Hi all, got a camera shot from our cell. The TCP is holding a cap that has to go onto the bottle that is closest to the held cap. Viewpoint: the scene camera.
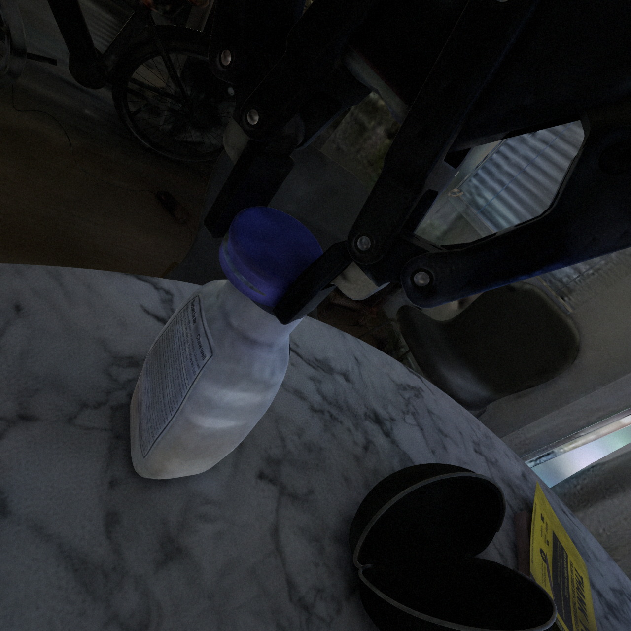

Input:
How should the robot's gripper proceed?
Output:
Tilt the cap's upper end 10.2° away from the viewer, pivoting on its leading end. Move the cap 7 mm to the right and 1 mm toward the viewer. Then slide it straight on.
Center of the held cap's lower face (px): (266, 267)
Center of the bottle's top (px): (274, 286)
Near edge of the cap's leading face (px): (244, 295)
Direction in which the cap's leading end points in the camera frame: [-0.51, 0.54, 0.67]
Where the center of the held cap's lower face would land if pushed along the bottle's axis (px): (260, 274)
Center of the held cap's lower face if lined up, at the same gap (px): (280, 279)
